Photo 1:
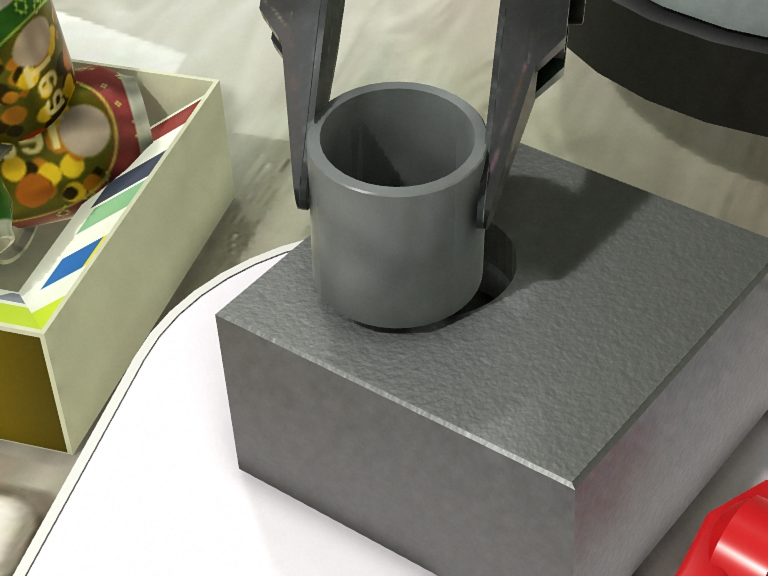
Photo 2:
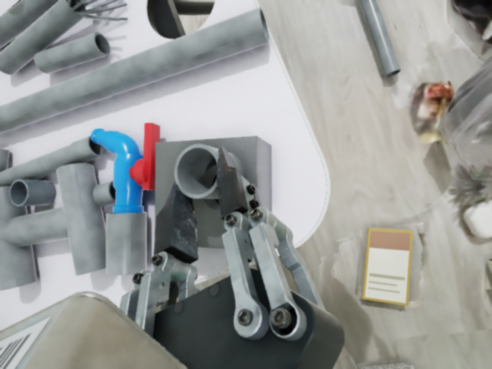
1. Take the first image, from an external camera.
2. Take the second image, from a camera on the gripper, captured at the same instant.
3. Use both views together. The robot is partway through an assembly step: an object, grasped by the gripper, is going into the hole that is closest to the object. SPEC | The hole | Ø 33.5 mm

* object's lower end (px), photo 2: (222,175)
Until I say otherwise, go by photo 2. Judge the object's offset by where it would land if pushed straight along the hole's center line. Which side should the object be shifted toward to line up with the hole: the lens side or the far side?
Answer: the far side
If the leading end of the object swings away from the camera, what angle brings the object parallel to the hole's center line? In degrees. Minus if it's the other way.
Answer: +4.4
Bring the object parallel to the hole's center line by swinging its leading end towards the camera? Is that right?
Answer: no
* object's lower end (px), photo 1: (397,269)
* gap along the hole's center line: 3.2 mm
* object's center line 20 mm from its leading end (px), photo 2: (207,172)
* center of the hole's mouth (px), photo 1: (432,261)
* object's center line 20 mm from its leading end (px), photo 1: (397,190)
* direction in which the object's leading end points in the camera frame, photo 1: [0.01, 0.72, 0.69]
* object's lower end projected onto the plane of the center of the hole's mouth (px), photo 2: (224,175)
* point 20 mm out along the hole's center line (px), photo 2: (209,187)
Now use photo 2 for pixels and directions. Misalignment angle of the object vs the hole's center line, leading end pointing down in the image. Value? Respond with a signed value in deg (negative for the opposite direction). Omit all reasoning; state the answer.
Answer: +0.6
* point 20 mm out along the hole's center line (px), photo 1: (428,180)
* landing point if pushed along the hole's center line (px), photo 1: (398,281)
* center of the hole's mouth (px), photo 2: (221,187)
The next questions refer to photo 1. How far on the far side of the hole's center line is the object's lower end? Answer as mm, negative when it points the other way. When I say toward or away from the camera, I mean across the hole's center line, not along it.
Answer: -5.5
